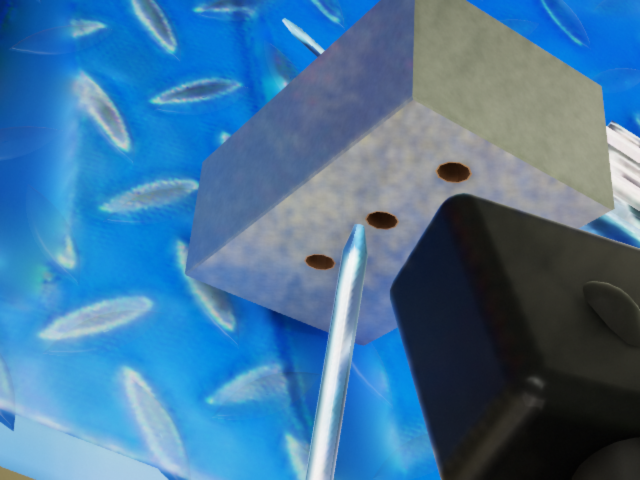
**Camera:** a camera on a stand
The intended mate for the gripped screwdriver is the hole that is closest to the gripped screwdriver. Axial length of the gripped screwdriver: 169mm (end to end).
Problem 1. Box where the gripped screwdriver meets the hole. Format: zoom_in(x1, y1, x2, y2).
zoom_in(280, 160, 470, 350)
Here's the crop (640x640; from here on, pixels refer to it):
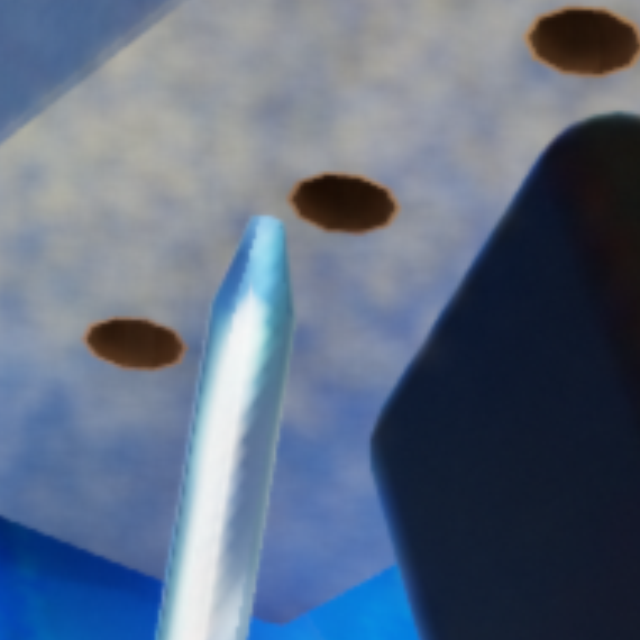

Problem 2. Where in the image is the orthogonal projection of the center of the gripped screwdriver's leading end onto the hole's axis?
[341, 263]

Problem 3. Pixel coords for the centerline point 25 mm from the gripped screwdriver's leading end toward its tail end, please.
[211, 586]

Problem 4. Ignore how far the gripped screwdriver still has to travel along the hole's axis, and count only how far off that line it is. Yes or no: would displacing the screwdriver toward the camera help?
No

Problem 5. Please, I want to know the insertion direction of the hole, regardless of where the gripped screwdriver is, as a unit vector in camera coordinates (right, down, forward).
[0.07, -0.84, 0.54]

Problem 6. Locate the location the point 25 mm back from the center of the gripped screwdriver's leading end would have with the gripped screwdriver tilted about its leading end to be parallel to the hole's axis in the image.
[249, 552]

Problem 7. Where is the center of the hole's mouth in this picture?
[343, 203]

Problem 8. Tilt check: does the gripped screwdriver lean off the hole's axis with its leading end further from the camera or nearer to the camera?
nearer

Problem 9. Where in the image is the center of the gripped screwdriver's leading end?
[267, 220]

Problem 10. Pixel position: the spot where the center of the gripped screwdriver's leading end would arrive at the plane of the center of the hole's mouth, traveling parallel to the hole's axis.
[270, 159]

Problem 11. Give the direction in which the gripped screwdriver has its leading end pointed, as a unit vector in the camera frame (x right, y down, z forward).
[0.16, -0.94, 0.29]
